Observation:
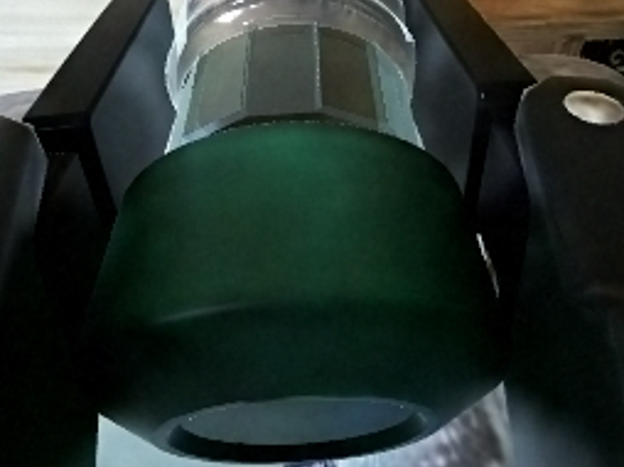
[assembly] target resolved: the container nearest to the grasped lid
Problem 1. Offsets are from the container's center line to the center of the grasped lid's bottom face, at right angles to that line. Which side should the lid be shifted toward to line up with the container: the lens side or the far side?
the far side
